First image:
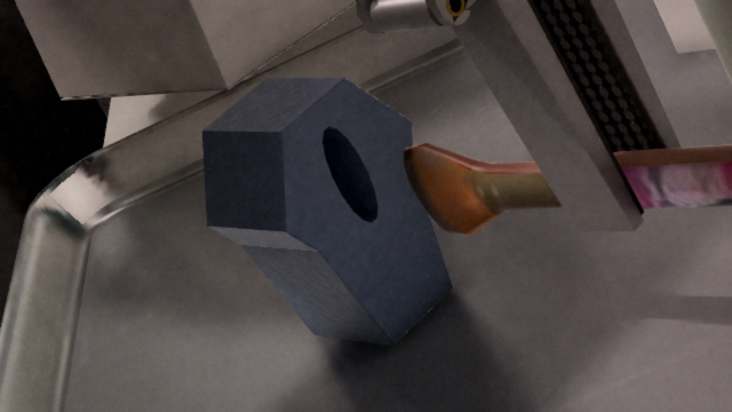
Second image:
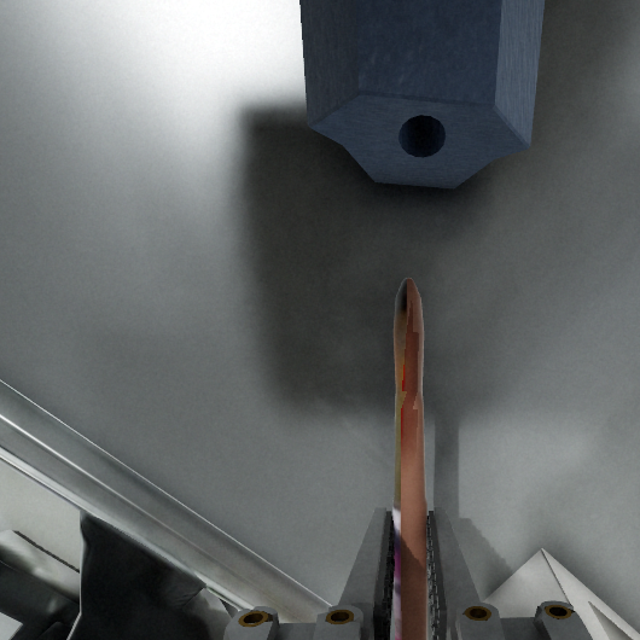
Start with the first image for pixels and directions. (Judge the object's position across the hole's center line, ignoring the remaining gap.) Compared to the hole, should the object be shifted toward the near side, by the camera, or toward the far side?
Toward the far side, 1.4 mm.
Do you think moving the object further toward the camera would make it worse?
Yes
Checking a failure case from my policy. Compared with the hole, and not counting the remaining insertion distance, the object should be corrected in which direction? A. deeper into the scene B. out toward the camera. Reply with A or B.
A
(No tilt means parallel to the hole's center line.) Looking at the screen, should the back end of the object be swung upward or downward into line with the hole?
downward
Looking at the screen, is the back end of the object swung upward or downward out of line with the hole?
upward
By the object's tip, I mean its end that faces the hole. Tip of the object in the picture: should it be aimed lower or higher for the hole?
higher
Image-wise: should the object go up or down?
Up
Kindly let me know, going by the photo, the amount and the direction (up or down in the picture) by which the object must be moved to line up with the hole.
Up, 3.9 mm
